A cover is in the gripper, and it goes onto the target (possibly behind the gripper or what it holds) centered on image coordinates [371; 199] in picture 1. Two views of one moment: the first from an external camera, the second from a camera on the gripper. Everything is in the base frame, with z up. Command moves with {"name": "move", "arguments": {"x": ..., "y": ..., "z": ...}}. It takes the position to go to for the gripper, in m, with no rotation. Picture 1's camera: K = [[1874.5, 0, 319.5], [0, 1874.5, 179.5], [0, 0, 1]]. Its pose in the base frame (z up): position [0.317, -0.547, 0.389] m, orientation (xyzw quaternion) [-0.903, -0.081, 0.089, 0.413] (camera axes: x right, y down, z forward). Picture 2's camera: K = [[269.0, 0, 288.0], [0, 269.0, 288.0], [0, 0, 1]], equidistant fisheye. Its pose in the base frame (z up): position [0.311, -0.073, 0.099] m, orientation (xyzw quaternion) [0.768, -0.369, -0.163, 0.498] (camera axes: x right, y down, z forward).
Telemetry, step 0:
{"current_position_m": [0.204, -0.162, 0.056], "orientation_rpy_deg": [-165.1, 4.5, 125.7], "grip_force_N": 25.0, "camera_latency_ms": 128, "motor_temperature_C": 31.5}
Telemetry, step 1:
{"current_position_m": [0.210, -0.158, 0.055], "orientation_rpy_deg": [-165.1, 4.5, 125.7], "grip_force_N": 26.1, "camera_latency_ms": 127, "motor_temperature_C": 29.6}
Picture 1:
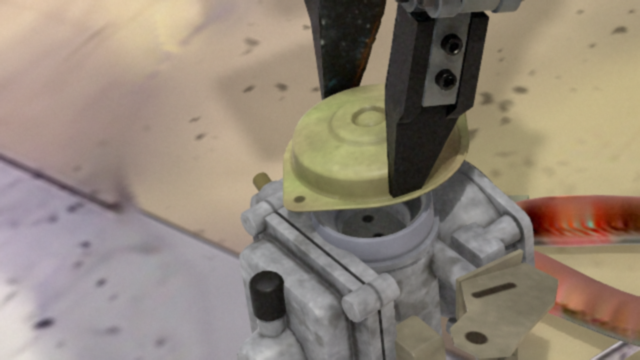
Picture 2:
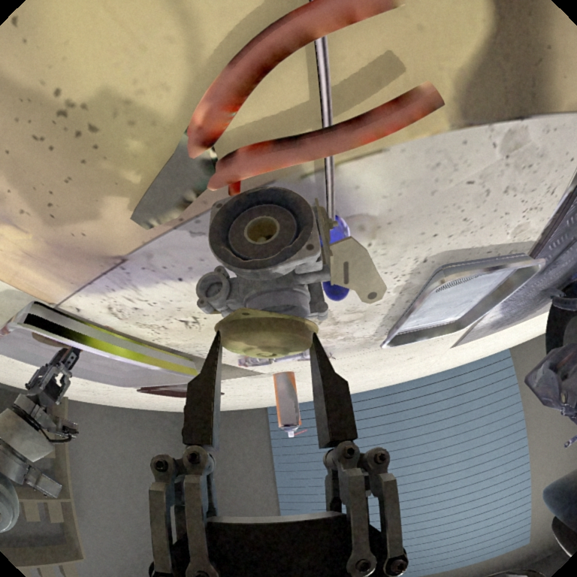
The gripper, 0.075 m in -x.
{"name": "move", "arguments": {"x": 0.135, "y": -0.158, "z": 0.055}}
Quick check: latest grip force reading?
26.1 N
